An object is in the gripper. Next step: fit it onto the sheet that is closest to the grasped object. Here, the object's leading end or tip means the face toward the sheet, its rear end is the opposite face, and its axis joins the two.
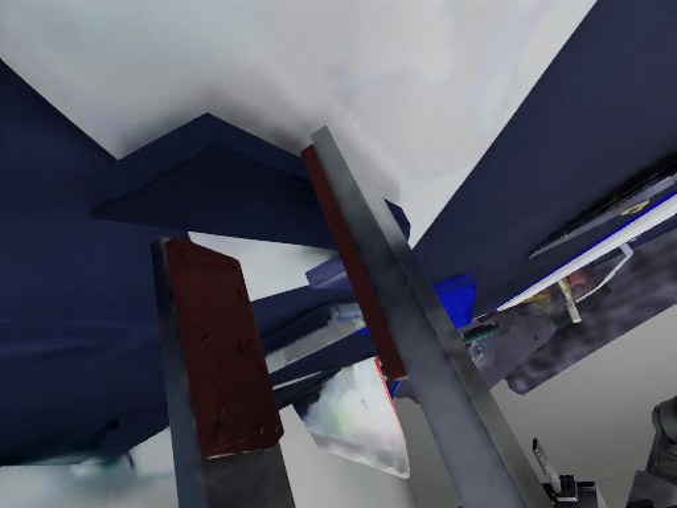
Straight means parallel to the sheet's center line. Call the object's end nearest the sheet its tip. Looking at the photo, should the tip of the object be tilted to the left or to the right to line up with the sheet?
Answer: To the right.
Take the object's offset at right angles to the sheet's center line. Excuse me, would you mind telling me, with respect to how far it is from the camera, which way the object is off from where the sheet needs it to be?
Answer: Too far from the camera
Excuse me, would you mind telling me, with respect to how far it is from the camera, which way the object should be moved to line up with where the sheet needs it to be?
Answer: Nearer the camera
